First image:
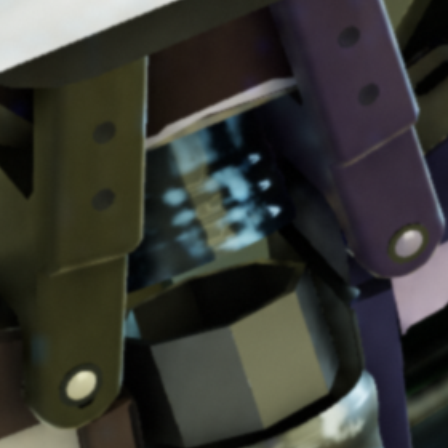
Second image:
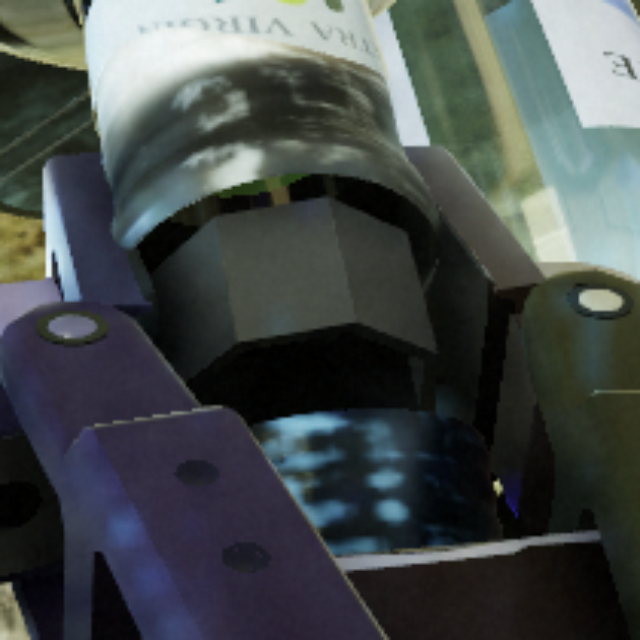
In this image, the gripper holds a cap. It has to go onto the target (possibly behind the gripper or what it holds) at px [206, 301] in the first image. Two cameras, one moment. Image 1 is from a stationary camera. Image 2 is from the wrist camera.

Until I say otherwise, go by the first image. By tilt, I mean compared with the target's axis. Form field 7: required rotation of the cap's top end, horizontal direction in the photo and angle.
Right, 3°
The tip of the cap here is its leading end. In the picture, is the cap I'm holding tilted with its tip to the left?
No
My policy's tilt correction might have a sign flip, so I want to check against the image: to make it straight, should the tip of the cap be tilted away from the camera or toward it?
The tip should be tilted away from the camera.
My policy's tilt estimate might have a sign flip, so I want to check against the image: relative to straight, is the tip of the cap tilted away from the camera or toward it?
The tip is tilted toward the camera.
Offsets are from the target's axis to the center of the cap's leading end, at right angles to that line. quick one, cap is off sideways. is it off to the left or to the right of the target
to the left
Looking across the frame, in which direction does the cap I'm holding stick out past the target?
To the left.
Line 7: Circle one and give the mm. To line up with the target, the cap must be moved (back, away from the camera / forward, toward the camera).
Forward, toward the camera, 2.9 mm
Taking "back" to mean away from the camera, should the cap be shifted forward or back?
forward
